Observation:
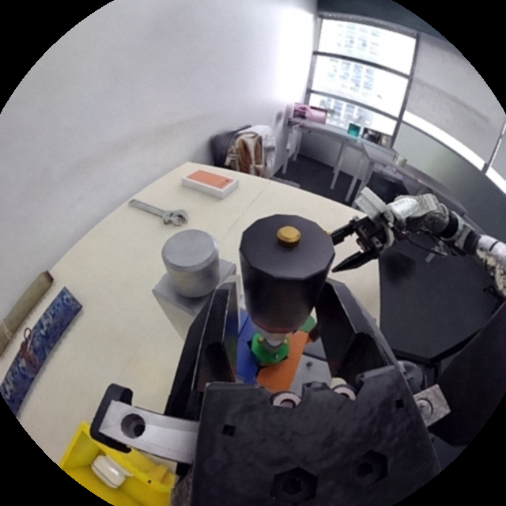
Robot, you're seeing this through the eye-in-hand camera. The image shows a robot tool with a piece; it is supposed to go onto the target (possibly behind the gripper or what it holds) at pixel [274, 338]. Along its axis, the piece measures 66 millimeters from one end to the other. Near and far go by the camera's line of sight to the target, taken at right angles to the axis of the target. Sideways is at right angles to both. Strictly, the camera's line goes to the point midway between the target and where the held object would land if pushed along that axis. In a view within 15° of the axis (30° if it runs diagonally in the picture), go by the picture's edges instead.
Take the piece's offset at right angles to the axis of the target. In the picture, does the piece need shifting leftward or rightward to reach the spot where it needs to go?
It needs shifting rightward.
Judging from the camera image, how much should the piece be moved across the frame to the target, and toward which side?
5 mm toward the right
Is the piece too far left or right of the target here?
left
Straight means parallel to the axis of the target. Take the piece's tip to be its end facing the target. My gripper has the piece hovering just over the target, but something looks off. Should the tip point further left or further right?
Further left.
